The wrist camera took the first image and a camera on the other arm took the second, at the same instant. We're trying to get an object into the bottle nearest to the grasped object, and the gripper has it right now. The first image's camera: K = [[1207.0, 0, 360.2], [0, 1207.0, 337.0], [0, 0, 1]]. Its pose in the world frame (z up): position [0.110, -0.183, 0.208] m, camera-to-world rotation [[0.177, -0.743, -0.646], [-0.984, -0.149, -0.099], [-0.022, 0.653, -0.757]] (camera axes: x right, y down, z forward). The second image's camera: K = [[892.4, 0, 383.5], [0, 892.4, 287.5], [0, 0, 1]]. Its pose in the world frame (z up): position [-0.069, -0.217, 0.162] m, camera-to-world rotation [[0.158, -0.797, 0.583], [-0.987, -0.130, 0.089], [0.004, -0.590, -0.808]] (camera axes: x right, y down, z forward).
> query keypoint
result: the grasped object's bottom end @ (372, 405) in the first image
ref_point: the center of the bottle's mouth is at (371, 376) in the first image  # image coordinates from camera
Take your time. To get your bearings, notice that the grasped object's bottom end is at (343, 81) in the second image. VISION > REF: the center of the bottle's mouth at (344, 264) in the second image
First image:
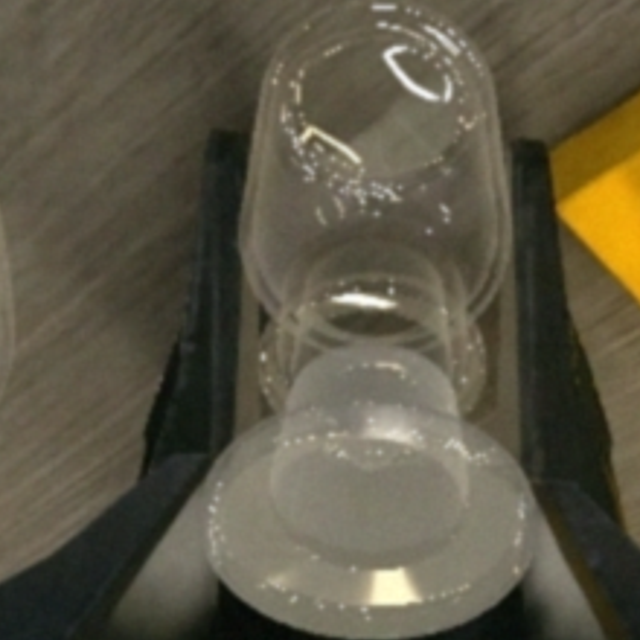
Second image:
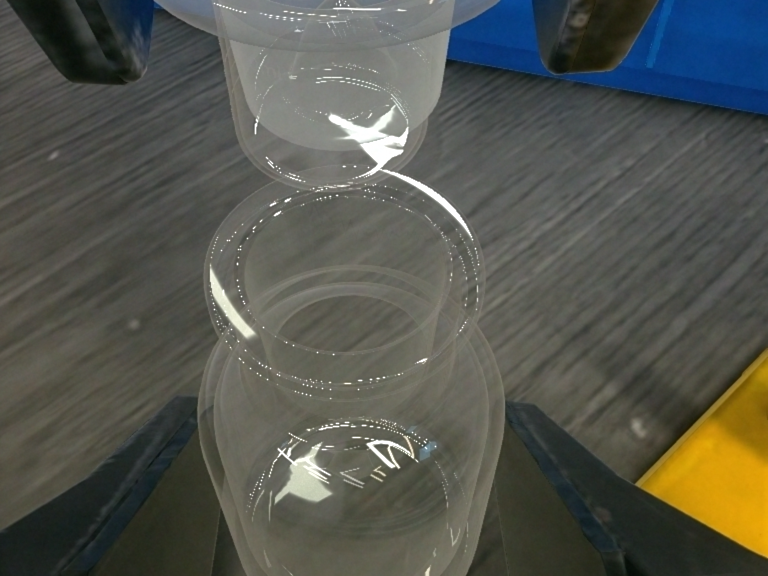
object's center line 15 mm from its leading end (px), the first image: (369, 493)
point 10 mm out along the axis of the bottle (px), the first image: (370, 425)
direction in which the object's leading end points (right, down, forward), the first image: [0.04, -0.64, 0.77]
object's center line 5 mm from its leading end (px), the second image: (340, 43)
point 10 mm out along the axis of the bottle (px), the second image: (341, 207)
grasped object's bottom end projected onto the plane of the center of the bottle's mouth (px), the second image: (347, 192)
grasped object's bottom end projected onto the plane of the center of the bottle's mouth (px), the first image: (374, 316)

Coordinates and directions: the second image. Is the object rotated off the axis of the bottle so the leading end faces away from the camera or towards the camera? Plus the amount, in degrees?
1 degree towards

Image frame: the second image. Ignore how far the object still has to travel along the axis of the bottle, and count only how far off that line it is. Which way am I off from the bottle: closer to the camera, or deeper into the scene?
Deeper into the scene.

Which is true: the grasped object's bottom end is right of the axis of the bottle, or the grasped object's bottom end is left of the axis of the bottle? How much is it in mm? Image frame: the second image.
0.8 mm right

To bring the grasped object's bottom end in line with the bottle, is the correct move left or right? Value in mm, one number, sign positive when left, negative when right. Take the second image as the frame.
0.8

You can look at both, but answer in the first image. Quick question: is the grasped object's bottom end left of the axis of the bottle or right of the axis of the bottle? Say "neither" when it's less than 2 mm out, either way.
neither
